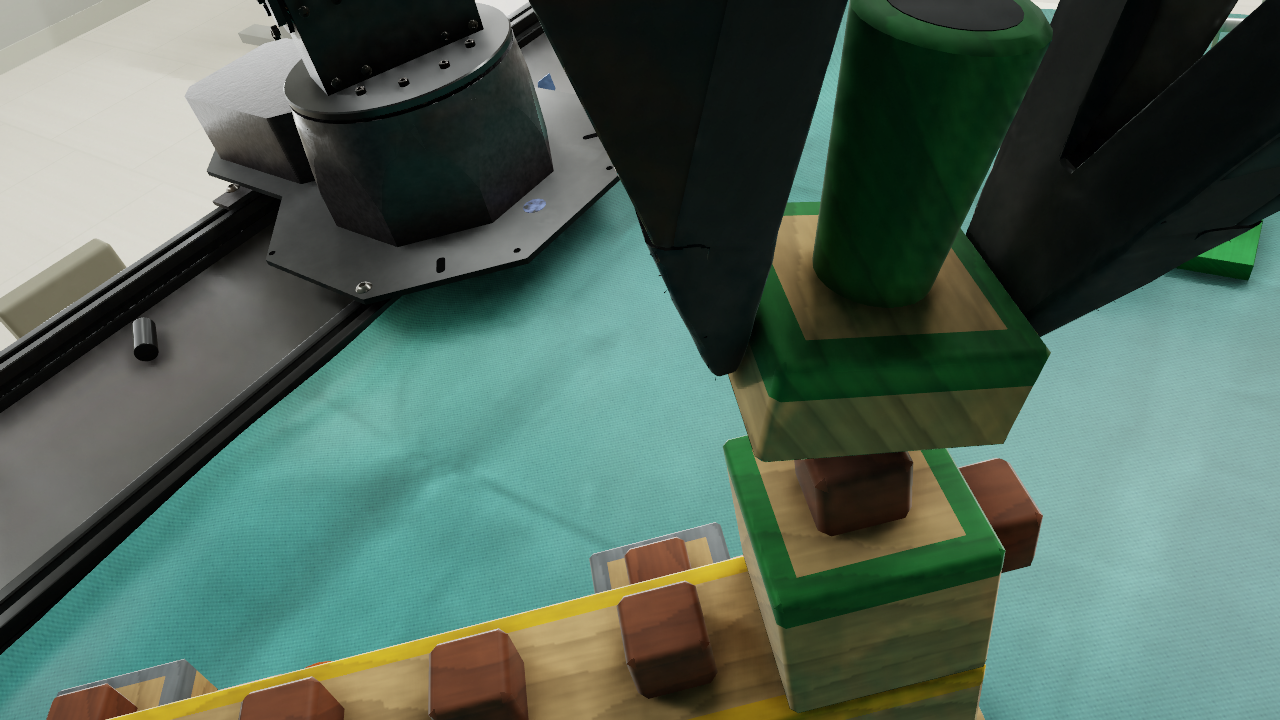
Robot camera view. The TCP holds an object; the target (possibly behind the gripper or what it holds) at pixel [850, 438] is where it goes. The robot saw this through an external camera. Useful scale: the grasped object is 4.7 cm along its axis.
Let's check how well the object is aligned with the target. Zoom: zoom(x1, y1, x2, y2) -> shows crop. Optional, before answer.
zoom(550, 40, 1090, 580)
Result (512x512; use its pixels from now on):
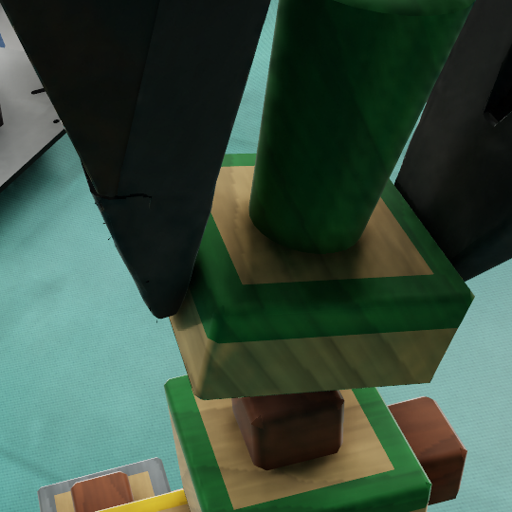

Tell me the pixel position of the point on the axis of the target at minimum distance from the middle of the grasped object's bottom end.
[282, 328]

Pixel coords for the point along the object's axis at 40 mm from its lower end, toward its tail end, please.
[361, 32]

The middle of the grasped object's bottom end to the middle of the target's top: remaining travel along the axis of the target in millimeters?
10 mm

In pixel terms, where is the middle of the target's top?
[284, 378]

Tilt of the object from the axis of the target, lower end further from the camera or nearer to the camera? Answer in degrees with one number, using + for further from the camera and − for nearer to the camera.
-3.0

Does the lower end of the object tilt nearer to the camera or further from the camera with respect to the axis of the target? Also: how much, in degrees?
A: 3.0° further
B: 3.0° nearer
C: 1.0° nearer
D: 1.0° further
B

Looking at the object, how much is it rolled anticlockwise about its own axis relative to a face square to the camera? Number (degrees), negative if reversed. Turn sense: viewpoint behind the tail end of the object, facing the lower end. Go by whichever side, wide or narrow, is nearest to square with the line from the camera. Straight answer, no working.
29.5

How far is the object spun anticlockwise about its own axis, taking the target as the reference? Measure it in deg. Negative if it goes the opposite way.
-0.9

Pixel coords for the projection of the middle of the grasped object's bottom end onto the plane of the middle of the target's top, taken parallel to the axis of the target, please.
[279, 359]

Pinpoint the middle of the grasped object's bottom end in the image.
[277, 310]

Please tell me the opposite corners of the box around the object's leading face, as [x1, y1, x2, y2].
[141, 234, 434, 406]

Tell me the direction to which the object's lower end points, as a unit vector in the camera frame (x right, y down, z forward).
[-0.07, 0.73, 0.68]

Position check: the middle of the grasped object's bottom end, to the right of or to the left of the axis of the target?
left
